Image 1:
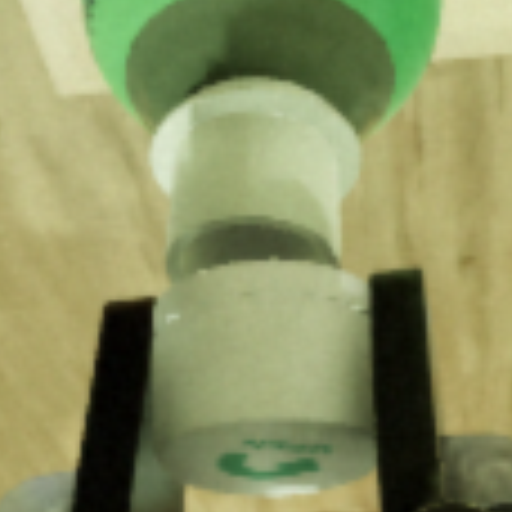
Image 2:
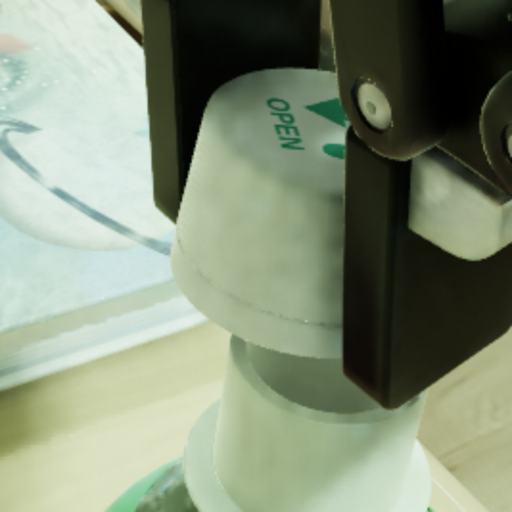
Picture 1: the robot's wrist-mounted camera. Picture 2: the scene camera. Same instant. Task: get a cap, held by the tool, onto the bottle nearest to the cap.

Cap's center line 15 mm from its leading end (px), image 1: [270, 420]
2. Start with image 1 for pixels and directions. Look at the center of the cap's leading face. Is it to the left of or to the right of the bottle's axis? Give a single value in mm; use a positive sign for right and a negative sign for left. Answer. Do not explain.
2.3
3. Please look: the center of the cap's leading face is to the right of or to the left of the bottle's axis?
Right
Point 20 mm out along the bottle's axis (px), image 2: [358, 223]
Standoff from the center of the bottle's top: 11.2 mm
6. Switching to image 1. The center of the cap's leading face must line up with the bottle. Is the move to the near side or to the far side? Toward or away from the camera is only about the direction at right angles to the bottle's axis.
Far side
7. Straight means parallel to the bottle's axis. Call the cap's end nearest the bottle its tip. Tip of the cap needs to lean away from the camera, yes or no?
Yes
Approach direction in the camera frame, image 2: [-0.15, 0.82, 0.55]
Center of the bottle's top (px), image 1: [252, 270]
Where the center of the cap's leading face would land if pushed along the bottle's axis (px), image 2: [285, 348]
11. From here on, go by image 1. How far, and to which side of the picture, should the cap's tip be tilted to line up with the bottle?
3° to the right
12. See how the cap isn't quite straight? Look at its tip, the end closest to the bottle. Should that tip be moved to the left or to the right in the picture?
Right
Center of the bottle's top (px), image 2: [332, 351]
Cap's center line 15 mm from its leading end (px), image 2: [324, 171]
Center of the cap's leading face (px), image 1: [267, 316]
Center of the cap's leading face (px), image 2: [297, 278]
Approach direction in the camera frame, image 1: [0.03, -0.74, 0.67]
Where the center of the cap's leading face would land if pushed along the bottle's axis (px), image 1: [269, 248]
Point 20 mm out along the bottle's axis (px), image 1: [248, 392]
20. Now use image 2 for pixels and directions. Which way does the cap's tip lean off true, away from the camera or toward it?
Toward
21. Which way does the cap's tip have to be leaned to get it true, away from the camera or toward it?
Away
